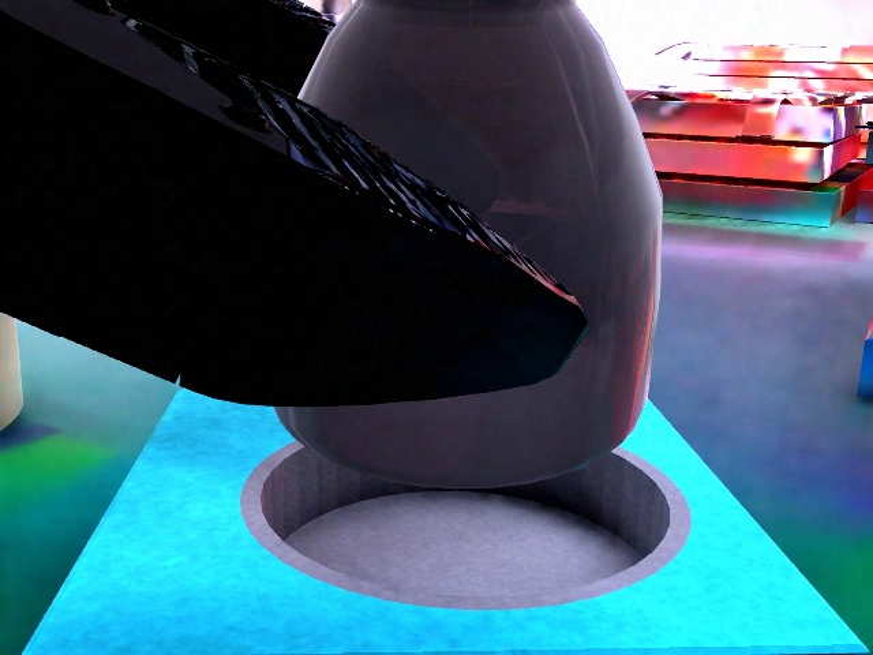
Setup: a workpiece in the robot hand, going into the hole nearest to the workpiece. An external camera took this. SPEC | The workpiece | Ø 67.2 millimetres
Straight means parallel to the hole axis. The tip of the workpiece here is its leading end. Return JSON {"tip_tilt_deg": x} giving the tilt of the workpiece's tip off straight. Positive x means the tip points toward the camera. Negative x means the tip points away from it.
{"tip_tilt_deg": -10.5}
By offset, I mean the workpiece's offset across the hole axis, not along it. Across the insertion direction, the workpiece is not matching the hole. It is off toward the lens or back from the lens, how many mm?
Back from the lens, 12.8 mm.
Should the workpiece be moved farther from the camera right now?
No
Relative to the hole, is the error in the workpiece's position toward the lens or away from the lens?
Away from the lens
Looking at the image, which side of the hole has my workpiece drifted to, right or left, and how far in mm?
Left, 2.1 mm
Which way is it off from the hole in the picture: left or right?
Left
